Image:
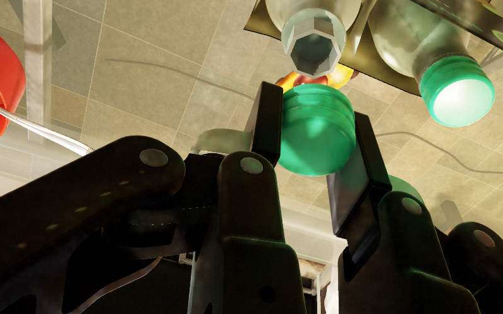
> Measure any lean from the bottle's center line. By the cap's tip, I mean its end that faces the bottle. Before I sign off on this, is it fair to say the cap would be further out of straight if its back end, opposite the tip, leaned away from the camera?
Yes

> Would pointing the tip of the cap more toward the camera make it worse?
Yes

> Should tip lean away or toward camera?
away

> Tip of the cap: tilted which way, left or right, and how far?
2.5° to the right

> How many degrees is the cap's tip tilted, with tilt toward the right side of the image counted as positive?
2.5°

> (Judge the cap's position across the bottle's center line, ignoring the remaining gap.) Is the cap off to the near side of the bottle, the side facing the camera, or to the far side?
far

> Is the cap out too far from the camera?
Yes

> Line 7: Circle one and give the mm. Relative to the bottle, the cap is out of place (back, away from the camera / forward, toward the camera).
Back, away from the camera, 7.0 mm
